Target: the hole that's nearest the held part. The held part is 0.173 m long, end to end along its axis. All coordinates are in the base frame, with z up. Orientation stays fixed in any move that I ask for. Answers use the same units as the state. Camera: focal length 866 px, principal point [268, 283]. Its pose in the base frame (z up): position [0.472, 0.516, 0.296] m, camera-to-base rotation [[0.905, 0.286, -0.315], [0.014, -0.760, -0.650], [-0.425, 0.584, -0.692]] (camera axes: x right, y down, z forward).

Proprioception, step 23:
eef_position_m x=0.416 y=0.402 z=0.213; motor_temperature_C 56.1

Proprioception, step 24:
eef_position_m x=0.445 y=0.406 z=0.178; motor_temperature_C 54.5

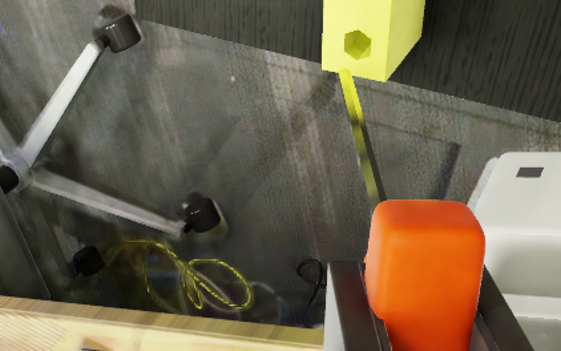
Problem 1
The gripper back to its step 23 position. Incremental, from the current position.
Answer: x=-0.029 y=-0.004 z=0.035
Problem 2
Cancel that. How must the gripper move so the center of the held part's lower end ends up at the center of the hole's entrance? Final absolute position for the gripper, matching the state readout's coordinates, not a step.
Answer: x=0.447 y=0.414 z=0.172
